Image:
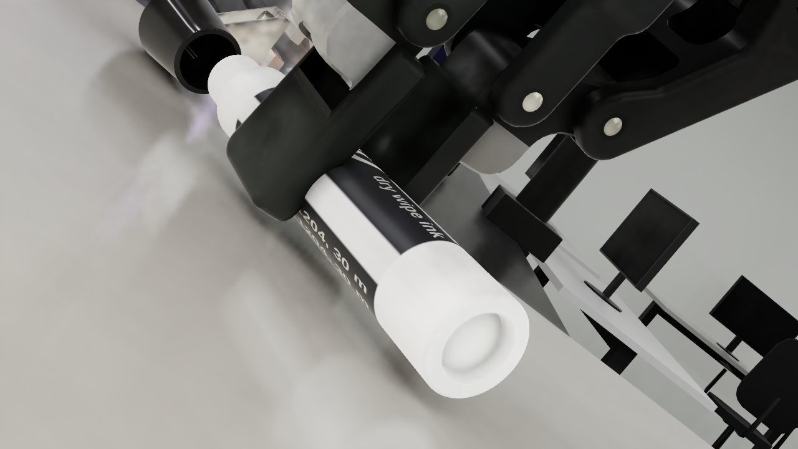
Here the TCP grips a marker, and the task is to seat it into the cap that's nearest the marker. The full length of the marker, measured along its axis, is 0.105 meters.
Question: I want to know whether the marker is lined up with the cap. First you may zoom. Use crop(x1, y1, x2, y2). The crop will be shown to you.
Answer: crop(120, 0, 280, 160)
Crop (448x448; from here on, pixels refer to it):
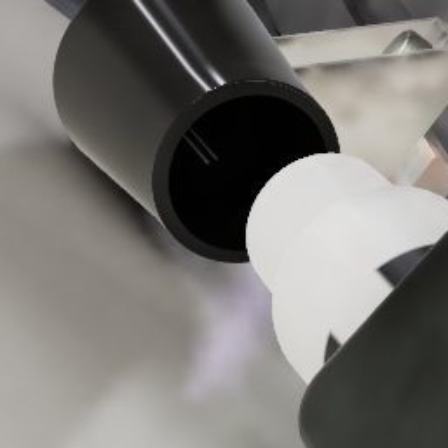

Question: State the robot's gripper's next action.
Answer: Shift the marker 0.9 mm left and 1.3 mm down in the image. Then guide it straight in.
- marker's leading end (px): (321, 227)
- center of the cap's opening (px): (248, 173)
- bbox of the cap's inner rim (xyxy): [168, 95, 327, 250]
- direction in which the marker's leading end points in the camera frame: [-0.45, -0.47, 0.76]
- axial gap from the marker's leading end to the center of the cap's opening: 14.5 mm
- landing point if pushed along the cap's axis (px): (258, 156)
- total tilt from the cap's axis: 0 degrees
